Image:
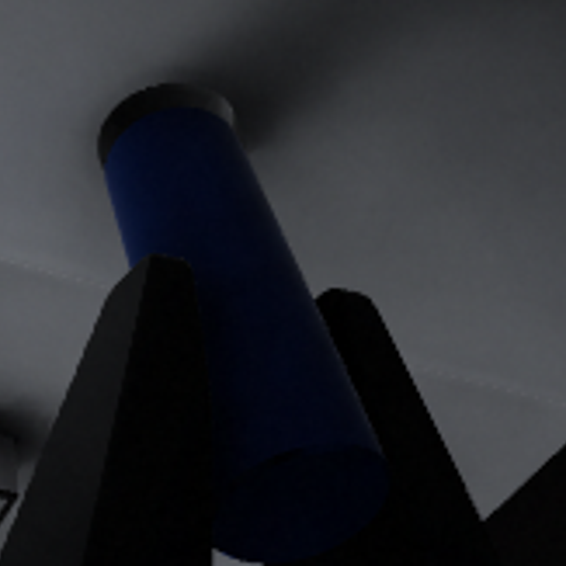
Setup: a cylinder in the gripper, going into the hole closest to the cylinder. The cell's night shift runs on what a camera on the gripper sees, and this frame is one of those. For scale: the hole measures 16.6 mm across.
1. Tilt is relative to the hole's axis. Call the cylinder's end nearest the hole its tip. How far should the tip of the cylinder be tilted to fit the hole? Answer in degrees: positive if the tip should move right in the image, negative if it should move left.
+4°
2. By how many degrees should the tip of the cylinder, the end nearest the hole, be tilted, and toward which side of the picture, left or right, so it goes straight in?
4° to the right
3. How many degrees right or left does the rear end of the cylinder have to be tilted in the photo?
4° left.
